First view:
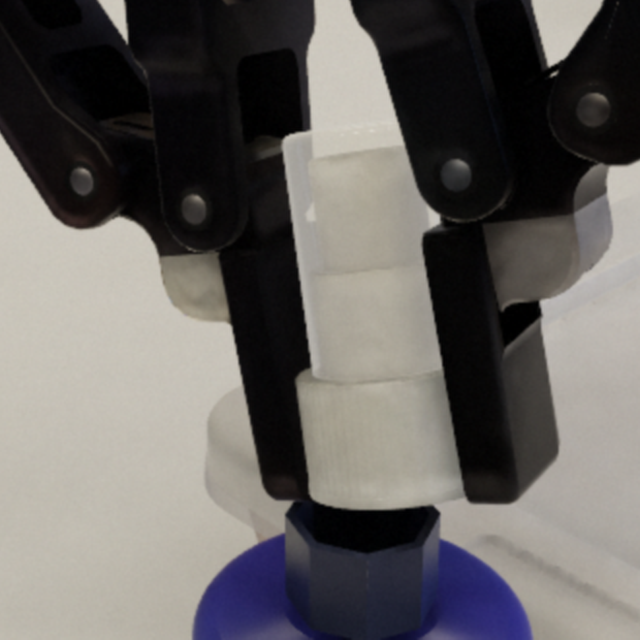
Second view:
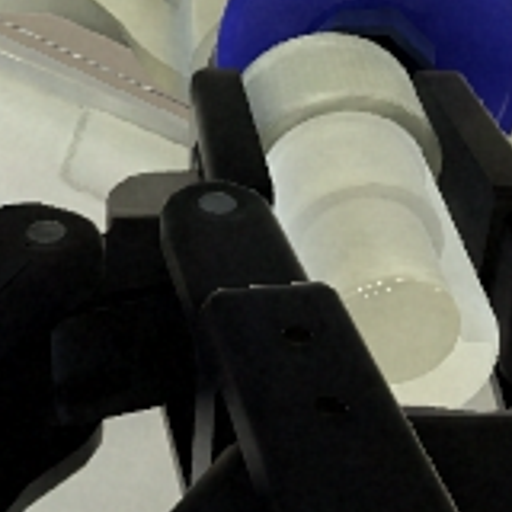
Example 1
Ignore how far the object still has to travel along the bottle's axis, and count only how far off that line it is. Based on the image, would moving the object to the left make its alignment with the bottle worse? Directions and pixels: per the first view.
No
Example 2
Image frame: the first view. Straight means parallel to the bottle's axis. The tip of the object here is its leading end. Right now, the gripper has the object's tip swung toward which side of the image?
Right
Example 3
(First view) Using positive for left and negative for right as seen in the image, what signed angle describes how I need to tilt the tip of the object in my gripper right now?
9°
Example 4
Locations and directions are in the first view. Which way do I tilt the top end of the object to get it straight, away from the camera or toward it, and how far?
Toward the camera, 19 degrees
